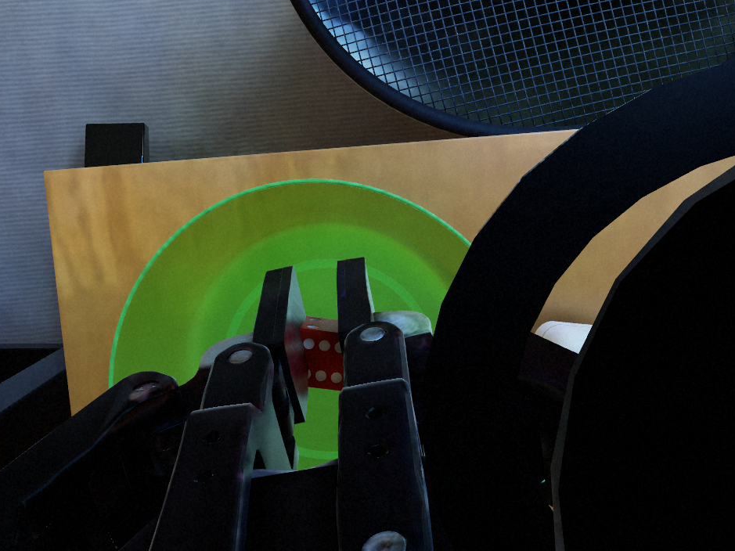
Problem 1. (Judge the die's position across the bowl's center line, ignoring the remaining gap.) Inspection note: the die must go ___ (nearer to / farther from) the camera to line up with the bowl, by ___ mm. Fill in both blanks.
Farther from, 16.8 mm
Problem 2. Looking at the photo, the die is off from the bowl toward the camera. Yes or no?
Yes
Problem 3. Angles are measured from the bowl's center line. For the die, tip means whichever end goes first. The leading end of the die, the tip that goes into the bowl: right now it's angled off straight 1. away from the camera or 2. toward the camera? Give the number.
2
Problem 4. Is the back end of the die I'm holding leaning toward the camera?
No.
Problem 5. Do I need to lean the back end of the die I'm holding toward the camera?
Yes.
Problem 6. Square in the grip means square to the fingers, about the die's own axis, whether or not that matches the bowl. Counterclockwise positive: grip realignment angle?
+17.3°
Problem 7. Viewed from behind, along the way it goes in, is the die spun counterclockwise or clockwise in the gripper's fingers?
clockwise
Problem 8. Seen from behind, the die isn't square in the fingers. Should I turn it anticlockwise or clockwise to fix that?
anticlockwise
